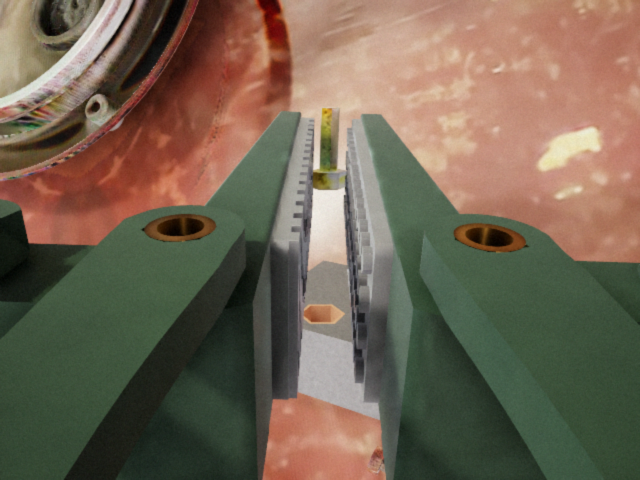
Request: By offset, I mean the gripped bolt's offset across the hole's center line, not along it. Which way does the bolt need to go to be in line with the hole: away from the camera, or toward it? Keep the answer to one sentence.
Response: It needs to go away from the camera.
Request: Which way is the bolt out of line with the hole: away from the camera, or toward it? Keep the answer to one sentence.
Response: It is out of line toward the camera.
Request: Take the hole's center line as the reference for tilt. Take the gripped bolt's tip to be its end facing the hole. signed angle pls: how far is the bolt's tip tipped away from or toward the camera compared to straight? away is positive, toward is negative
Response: -5°
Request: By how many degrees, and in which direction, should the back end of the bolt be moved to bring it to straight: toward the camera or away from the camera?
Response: 5°, toward the camera
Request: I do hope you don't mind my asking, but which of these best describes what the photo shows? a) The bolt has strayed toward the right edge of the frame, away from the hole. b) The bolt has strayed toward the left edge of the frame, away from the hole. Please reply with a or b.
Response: a
